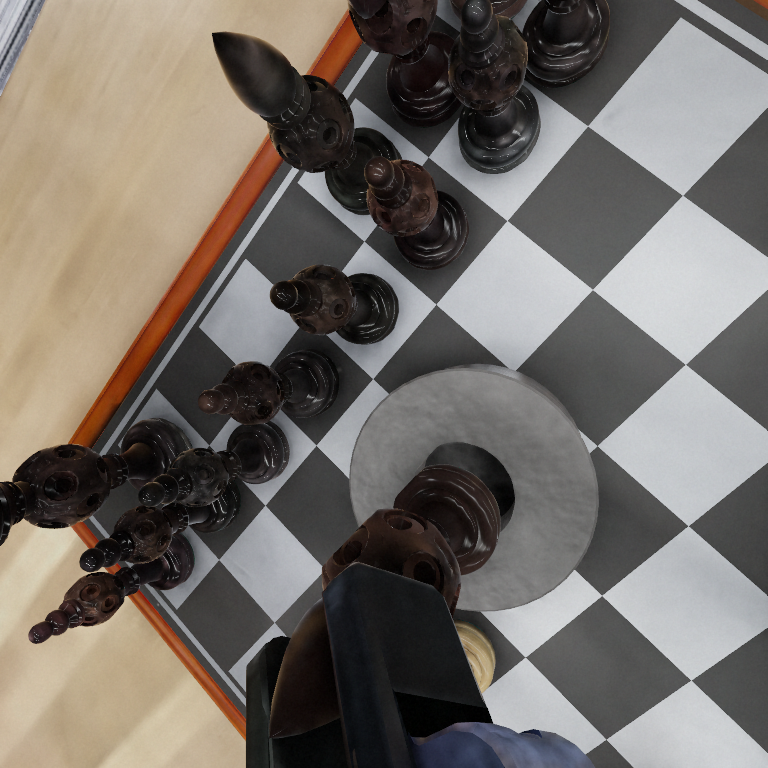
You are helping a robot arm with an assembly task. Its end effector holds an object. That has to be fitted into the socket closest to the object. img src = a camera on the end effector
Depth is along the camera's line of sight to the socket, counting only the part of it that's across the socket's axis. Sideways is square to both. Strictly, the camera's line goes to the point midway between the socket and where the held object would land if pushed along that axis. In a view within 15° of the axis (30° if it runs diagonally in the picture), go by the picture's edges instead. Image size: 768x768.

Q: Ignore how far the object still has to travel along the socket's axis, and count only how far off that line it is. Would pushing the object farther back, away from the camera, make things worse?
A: Yes

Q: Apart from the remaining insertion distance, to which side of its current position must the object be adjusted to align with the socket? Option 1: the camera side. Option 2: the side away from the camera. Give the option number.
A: 1

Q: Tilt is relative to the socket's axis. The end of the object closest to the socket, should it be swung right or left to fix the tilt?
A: It should be swung left.

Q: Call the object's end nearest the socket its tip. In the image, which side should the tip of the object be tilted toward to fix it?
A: Left

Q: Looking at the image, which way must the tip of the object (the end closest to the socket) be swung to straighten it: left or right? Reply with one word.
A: left
